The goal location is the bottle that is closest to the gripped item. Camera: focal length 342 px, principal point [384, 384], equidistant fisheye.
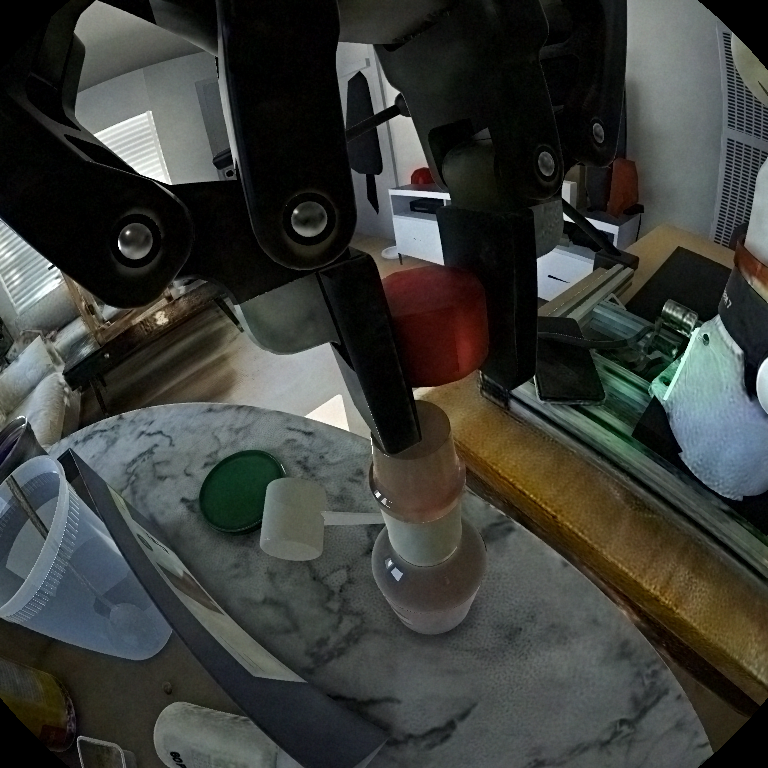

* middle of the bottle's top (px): [409, 427]
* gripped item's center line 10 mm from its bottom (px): [422, 308]
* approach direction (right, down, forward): [0.15, 0.75, 0.65]
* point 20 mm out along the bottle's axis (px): [399, 355]

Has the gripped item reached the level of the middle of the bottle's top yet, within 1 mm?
no
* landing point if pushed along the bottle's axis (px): [434, 401]

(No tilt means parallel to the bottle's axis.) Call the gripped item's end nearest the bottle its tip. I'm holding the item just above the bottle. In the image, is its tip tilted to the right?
Yes

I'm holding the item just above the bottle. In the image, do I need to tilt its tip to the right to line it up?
No

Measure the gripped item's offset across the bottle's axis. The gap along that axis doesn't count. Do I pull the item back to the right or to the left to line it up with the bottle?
left

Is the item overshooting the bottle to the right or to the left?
right

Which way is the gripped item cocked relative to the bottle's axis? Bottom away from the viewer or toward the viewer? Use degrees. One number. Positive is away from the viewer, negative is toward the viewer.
-3

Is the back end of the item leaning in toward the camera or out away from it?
away

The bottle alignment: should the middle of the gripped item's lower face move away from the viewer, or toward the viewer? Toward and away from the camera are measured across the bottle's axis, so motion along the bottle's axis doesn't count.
toward

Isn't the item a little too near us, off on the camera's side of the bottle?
No
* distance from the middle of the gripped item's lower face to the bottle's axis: 9.6 mm
